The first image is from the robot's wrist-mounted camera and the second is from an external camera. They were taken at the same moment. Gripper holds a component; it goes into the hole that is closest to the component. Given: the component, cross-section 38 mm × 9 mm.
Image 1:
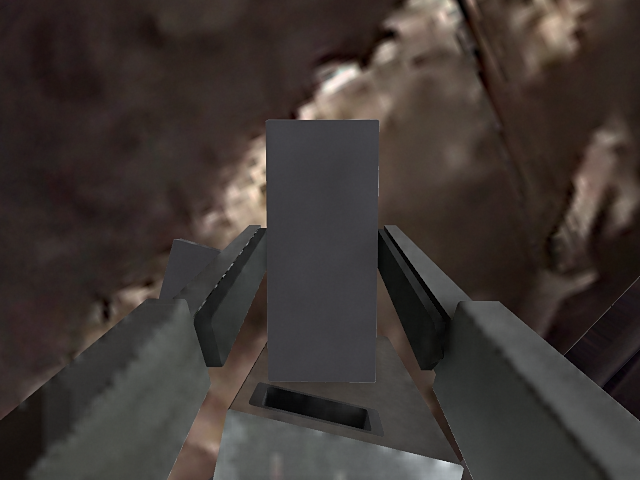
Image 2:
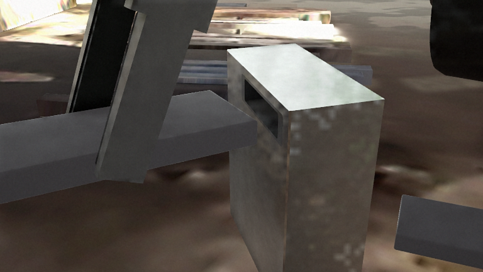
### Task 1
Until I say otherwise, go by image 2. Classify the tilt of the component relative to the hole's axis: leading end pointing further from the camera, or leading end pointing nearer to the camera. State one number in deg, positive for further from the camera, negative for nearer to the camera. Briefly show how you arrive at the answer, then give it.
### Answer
If it were straight, the component would be seen about 76° from end-on
It's seen about 65° from end-on
Its tail end leans 76 - 65 = 11° nearer to the camera, so its leading end points further from the camera
Answer: 11

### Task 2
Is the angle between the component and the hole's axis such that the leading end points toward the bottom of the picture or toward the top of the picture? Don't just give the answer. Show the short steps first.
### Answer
Leading end at (232,115)
50 mm back along its center line: (95,141)
If it were straight, that would be at (91,132)
The difference has a component of 9.3 px toward the bottom of the picture
At about 3.01 px/mm, that's 9.3 / 3.01 = 3.1 mm
Its tail end leans asin(3.1 / 50) = 4° that way, so its leading end points toward the top of the picture
Answer: up

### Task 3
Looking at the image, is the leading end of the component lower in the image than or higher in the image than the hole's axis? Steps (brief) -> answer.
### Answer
Leading end at (232,115), hole at (259,106)
Gap along the axis ≈ 10.7 mm
Pushed straight in, it lands at (260,111)
Its miss has a component of 5.2 px toward the bottom of the picture
Scale that way ≈ 2.67 px/mm
Offset = 5.2 / 2.67 = 1.9 mm
Answer: lower

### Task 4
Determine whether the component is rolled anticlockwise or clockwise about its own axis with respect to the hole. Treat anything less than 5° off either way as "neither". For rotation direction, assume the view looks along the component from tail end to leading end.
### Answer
neither

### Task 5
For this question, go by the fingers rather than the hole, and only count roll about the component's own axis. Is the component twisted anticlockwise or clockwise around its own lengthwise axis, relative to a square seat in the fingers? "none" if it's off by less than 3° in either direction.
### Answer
none
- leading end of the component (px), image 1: (321,375)
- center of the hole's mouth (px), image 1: (316,407)
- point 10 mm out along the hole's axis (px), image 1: (322,380)
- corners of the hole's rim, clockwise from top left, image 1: (268,386), (367,409), (372,431), (260,404)
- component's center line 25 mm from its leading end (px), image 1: (321,308)
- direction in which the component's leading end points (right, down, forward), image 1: [0.00, 1.00, 0.05]
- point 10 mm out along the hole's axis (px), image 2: (233,109)
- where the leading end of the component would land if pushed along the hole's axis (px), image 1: (315,403)

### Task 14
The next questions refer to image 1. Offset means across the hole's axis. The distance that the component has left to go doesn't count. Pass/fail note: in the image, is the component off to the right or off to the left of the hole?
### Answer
Off to the left

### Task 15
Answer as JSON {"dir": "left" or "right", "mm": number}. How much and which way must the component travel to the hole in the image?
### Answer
{"dir": "right", "mm": 0.7}
